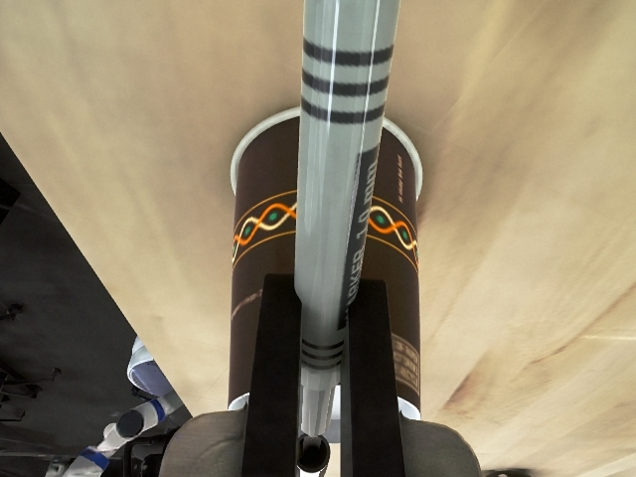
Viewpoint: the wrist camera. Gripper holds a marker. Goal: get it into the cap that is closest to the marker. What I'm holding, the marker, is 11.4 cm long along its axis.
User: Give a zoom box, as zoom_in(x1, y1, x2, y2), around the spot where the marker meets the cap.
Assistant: zoom_in(220, 307, 390, 477)
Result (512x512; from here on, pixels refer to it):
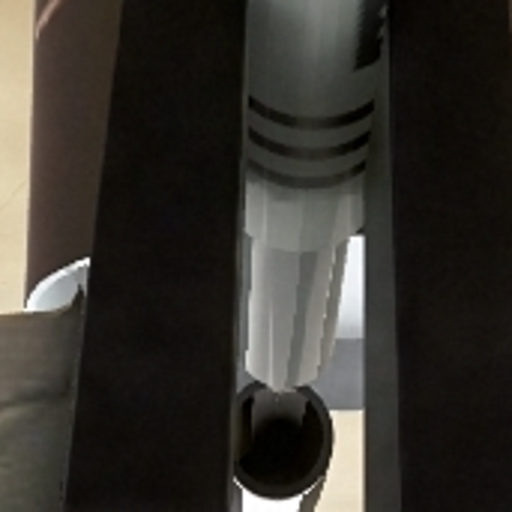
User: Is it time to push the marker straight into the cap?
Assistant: Not yet. Tilt the marker's tail end 9 degrees down in the image, pivoting on its leading end. Move the marker 1 mm right. Then push it straight in.
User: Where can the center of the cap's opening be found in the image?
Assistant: (277, 434)
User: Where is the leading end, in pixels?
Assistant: (284, 338)
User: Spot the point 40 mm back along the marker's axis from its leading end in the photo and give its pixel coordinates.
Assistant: (308, 73)
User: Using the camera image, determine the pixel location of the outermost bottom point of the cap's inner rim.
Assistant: (276, 486)
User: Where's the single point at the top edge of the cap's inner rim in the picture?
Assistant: (277, 385)
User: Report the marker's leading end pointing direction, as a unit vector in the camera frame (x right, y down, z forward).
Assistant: [-0.05, 0.75, 0.66]
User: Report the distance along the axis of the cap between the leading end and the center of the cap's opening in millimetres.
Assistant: Can't tell exactly when looking along the axis: about 21 to 38 mm. A look from the side would help.
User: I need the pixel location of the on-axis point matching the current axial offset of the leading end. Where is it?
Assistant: (292, 336)
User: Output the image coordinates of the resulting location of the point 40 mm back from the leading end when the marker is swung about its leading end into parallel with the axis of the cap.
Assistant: (310, 152)
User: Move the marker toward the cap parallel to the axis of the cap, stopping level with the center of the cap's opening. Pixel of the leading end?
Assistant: (271, 437)
